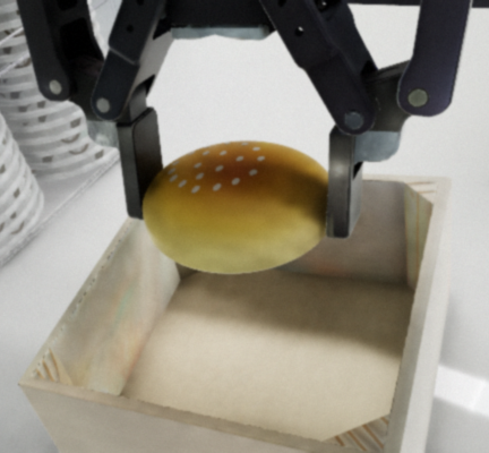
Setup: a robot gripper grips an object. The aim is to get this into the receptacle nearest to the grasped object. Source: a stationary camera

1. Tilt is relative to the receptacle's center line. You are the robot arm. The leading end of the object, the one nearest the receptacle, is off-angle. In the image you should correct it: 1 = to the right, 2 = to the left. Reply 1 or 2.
1
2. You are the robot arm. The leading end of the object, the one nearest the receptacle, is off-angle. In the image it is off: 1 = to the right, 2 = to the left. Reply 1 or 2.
2
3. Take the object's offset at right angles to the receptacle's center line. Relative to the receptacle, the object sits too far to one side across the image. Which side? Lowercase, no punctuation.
right
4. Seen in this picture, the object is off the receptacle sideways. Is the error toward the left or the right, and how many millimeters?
Toward the right, 4 mm
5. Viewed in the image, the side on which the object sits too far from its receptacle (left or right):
Right
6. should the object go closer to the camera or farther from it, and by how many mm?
closer to the camera, 5 mm
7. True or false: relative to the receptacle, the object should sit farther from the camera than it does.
False
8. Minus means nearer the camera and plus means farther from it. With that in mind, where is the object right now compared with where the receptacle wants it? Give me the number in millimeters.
+5 mm
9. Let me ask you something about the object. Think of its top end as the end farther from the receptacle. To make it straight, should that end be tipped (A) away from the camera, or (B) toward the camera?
B
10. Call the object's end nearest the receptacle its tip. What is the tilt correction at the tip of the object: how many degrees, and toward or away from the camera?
2° away from the camera
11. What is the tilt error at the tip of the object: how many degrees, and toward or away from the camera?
2° toward the camera
